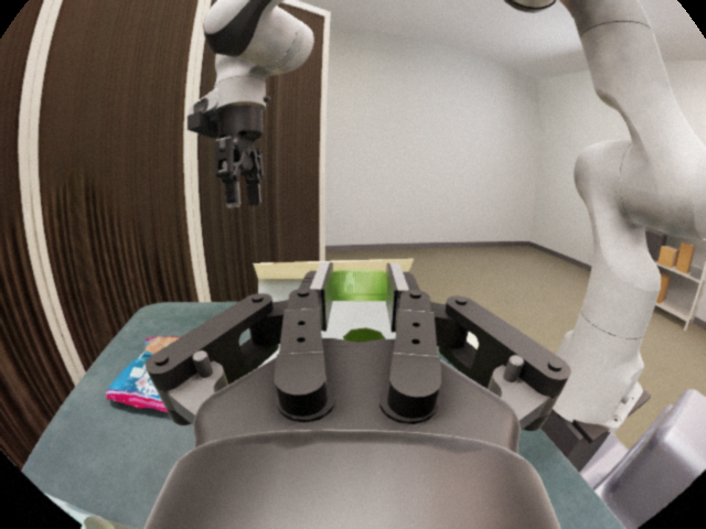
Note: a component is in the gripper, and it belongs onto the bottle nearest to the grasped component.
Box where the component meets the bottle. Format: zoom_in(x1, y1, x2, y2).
zoom_in(310, 240, 450, 380)
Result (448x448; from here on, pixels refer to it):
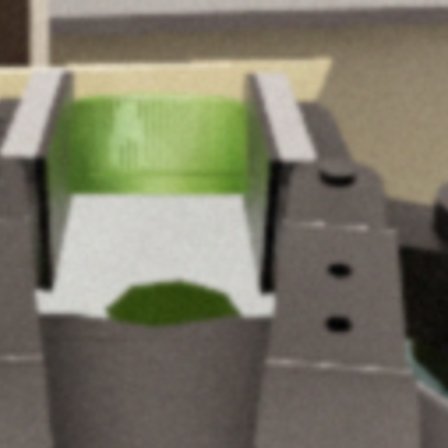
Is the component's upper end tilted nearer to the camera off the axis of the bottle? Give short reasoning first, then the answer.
If it were straight, the component would be seen about 64° from end-on
It's seen about 89° from end-on
Its upper end leans 89 - 64 = 25° further from the camera, so its bottom points nearer to the camera
Answer: no
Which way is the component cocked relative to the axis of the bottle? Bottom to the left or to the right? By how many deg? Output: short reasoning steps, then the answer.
Bottom at (157, 194)
10 mm back along its center line: (158, 134)
If it were straight, that would be at (159, 139)
The difference has a component of 2.0 px to the left
At about 6.03 px/mm, that's 2.0 / 6.03 = 0.3 mm
Its upper end leans asin(0.3 / 10) = 2° that way, so its bottom points to the right
Answer: right, 2 degrees
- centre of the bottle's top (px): (174, 314)
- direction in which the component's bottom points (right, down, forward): [-0.01, 0.99, -0.11]
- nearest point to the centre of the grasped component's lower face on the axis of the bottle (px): (180, 195)
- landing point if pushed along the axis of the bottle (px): (153, 313)
